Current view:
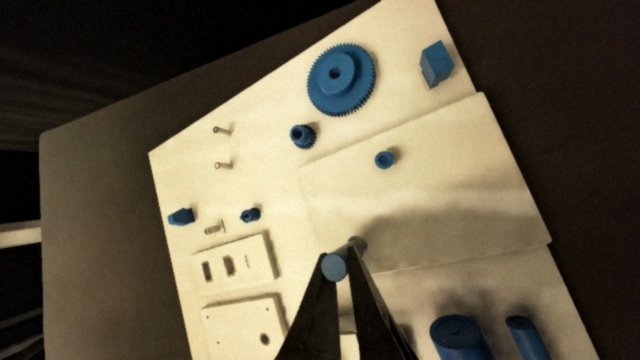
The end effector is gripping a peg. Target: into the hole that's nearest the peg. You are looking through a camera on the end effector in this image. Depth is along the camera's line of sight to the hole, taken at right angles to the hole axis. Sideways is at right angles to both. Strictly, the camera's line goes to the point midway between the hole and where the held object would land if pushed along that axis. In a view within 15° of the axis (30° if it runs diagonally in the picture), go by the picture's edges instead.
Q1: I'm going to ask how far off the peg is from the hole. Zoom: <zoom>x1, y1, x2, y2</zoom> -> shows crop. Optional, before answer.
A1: <zoom>320, 220, 420, 320</zoom>
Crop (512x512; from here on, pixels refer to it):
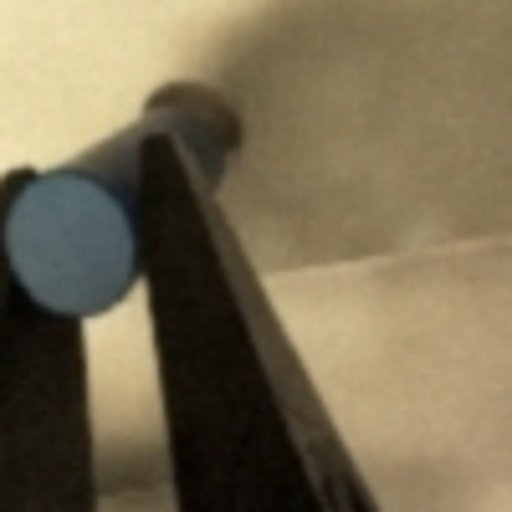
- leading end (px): x=174, y=158
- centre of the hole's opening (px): x=189, y=132
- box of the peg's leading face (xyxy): [126, 106, 225, 211]
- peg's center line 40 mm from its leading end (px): x=94, y=223
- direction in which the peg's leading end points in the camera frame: [0.41, 0.14, 0.90]
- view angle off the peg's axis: 18 degrees
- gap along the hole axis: 4.4 mm
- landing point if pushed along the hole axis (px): x=180, y=149
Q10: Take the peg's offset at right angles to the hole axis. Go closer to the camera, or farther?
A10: Closer.
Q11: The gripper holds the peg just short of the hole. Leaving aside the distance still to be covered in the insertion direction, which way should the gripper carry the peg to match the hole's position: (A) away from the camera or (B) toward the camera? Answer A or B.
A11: B
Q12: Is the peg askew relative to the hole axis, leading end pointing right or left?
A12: right
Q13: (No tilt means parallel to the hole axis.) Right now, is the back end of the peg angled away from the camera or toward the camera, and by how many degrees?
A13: Toward the camera, 5 degrees
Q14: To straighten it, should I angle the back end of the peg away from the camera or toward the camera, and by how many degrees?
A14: Away from the camera, 5 degrees
